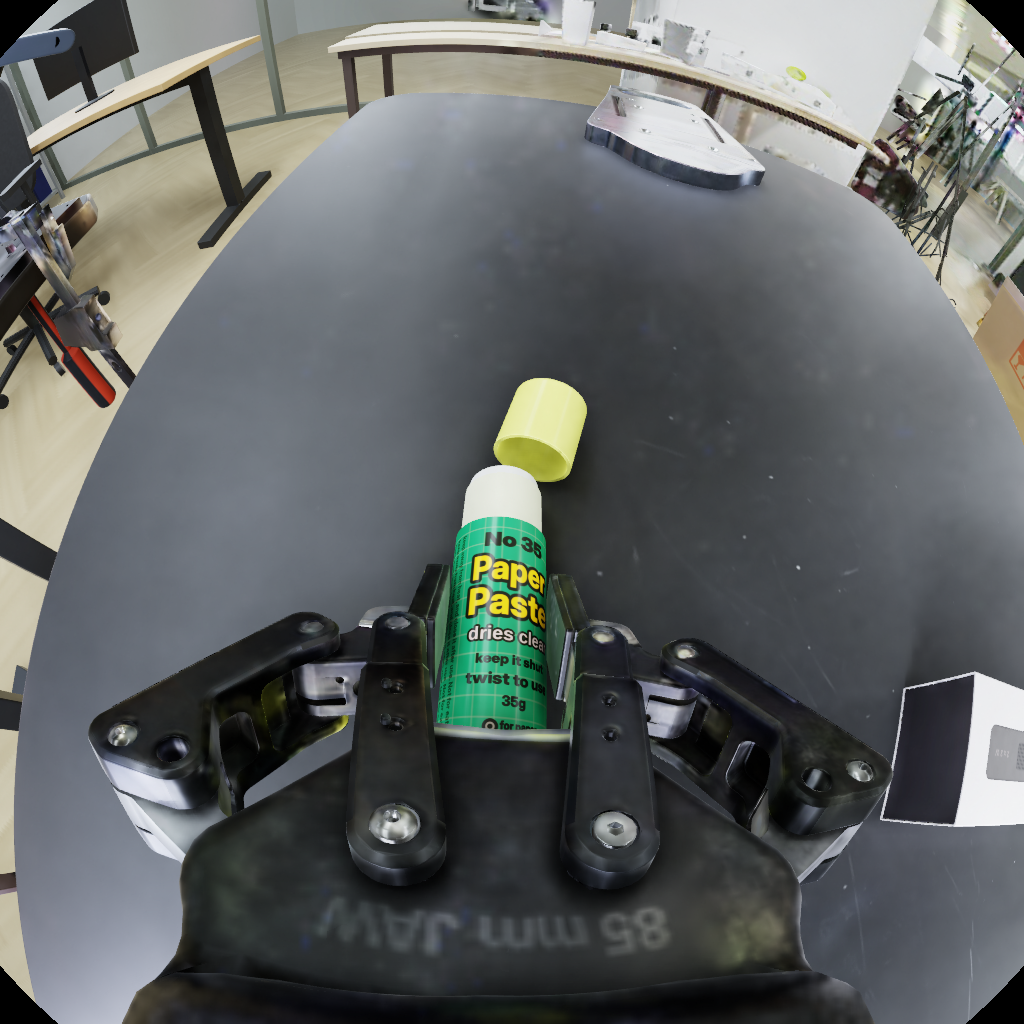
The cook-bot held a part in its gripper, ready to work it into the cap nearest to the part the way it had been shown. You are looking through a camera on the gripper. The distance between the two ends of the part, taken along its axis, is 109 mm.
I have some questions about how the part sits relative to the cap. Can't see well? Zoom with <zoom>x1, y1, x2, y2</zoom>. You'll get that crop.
<zoom>230, 380, 690, 840</zoom>
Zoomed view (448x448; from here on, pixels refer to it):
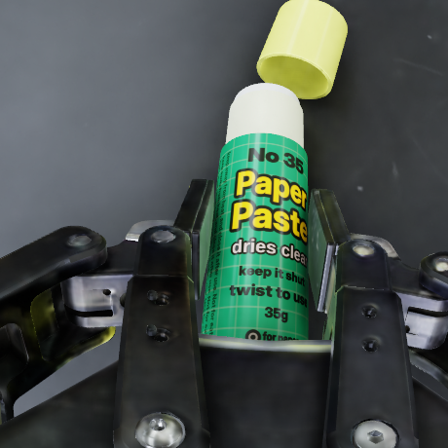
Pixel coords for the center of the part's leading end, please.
[266, 104]
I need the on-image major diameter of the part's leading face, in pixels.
66 px
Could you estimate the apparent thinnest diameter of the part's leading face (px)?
44 px
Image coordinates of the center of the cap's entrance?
[293, 77]
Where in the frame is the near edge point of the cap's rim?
[301, 59]
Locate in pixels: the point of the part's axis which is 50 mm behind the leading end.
[260, 226]
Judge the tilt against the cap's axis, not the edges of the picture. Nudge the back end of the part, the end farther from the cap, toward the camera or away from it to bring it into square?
Away from it
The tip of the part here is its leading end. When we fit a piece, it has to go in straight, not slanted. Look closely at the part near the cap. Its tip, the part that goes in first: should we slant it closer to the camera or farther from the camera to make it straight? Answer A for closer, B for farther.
A
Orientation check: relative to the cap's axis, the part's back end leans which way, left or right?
Right
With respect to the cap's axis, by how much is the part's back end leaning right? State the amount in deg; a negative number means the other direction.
13
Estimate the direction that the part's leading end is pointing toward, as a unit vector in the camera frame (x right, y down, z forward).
[0.03, -0.79, 0.62]
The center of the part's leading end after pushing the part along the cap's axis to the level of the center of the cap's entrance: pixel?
[278, 73]
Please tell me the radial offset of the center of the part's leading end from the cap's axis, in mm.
6 mm
